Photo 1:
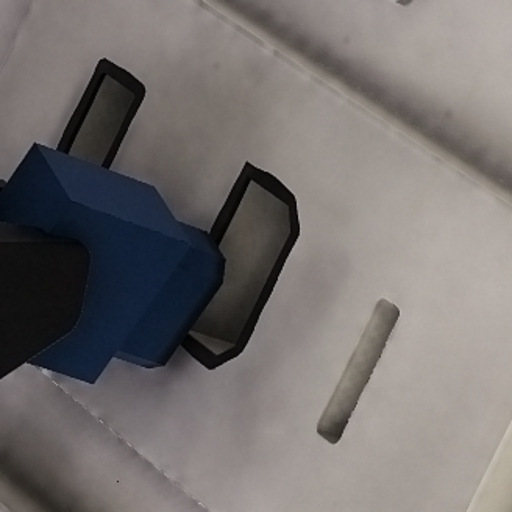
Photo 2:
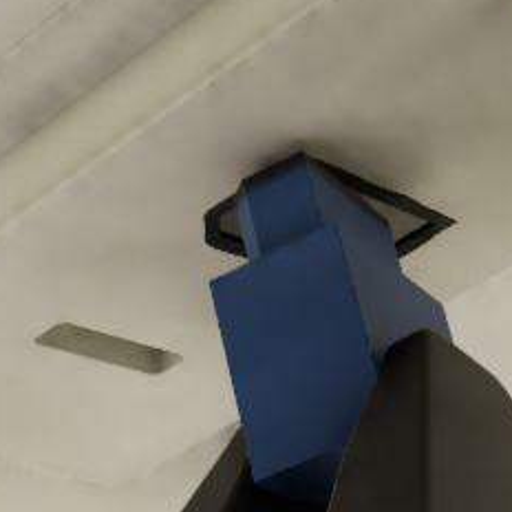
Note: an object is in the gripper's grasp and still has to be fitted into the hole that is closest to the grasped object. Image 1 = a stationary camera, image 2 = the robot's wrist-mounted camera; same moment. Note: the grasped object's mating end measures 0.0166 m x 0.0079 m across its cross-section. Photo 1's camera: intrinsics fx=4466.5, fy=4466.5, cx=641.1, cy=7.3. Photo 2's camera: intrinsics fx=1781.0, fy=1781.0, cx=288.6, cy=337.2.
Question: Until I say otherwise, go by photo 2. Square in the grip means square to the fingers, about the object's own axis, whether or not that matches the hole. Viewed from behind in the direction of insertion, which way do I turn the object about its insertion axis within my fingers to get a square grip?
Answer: Anticlockwise
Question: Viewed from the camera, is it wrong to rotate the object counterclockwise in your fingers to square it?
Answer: No
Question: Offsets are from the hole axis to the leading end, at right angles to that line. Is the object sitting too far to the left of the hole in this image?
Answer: Yes
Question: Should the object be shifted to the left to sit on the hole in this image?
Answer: No
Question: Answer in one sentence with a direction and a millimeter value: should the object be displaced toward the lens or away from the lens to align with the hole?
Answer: It should be displaced 7.9 mm away from the lens.
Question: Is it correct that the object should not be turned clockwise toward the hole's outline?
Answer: Yes
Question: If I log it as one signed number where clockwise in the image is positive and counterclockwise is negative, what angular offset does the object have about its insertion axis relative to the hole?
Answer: 14°
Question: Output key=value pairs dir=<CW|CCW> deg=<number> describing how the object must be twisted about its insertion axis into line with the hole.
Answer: dir=CCW deg=14
